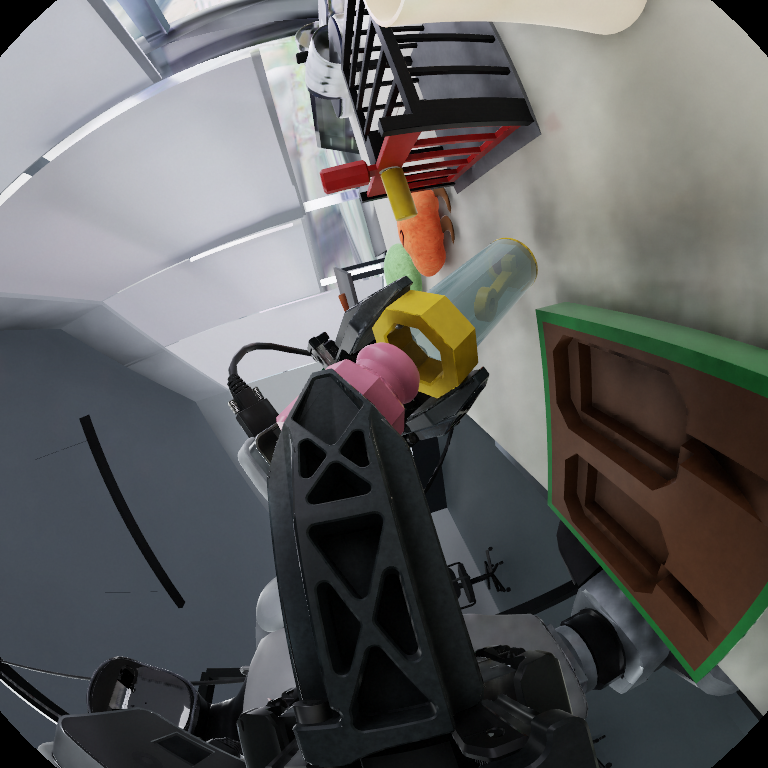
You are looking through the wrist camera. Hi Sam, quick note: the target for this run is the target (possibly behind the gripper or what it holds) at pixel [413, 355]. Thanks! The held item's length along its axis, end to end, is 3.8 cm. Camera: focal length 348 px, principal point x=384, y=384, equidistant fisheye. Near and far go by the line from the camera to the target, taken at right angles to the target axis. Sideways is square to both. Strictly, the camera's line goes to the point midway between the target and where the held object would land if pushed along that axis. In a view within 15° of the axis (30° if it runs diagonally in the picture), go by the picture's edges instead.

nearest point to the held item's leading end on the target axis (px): x=391, y=375
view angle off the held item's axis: 58°
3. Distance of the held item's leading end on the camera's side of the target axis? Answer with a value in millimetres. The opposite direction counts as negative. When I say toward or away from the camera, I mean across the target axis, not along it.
5.5
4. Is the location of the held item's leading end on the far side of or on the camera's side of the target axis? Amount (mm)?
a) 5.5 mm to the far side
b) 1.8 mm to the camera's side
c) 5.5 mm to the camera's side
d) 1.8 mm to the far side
c
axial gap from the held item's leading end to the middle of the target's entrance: 11.5 mm
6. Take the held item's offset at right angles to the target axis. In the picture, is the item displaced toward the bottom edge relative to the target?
No
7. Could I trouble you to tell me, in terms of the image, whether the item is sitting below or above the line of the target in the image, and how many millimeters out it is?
Above, 1.5 mm
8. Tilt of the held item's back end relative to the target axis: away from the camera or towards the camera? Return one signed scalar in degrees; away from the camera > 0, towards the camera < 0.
-1
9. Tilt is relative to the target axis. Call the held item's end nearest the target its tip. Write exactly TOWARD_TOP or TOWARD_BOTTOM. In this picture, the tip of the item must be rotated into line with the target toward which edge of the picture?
TOWARD_BOTTOM
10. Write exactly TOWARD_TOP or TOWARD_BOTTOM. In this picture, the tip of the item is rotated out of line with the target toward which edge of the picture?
TOWARD_TOP
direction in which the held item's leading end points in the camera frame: [0.58, -0.65, 0.49]
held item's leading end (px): x=395, y=366
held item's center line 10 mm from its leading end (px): x=375, y=387
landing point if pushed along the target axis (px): x=417, y=346
